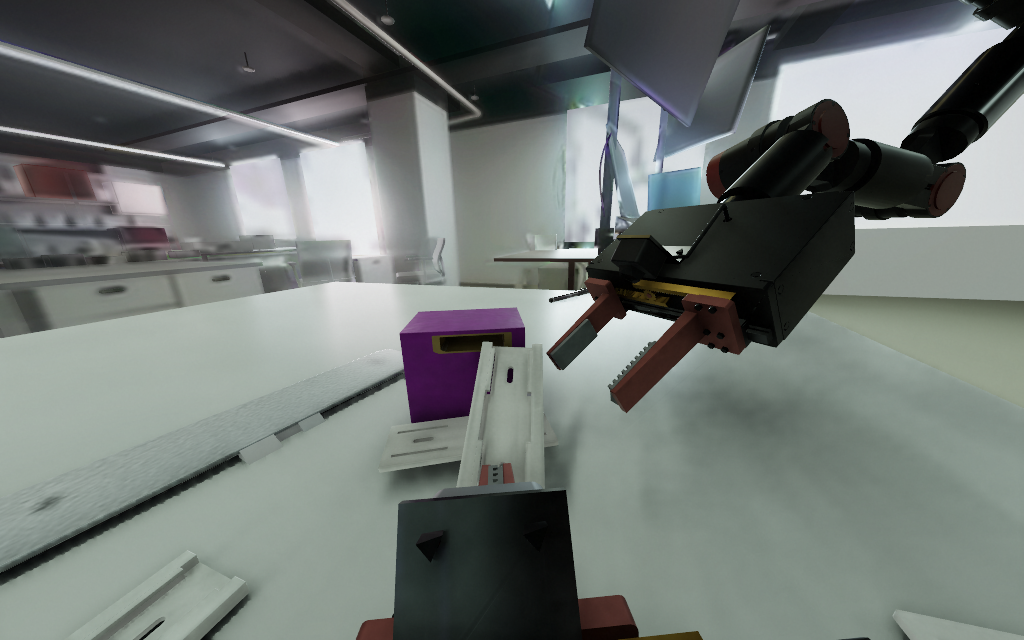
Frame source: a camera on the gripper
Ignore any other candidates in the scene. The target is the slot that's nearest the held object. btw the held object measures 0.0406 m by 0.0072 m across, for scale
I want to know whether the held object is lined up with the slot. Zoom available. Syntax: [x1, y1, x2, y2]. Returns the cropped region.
[340, 270, 610, 540]
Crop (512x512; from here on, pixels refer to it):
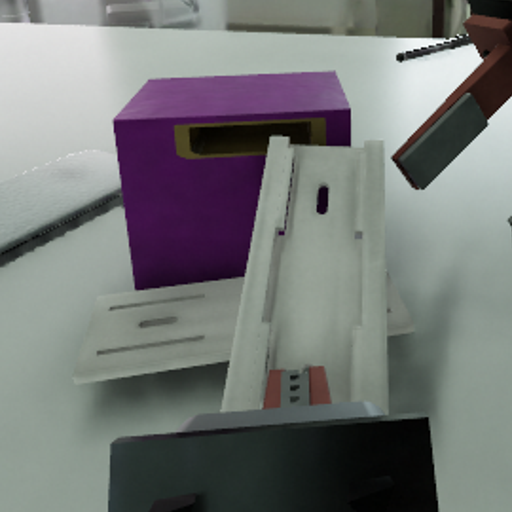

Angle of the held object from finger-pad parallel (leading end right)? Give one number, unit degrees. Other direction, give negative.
8

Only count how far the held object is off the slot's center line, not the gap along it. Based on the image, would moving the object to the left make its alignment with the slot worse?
No

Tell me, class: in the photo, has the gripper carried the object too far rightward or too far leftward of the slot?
It has carried it too far rightward.

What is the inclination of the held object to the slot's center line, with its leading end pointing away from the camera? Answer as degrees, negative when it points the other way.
-27

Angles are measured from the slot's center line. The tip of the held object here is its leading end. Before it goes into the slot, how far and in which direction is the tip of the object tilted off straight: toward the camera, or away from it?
27° toward the camera

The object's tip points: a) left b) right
b

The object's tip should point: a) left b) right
a

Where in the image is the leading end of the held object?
(326, 143)

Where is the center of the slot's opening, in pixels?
(251, 138)

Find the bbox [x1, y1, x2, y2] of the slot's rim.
[189, 122, 311, 155]

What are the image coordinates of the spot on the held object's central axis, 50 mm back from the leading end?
(316, 268)

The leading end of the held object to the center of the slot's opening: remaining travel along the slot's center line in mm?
4.7 mm

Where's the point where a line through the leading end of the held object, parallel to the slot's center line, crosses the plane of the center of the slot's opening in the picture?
(325, 139)
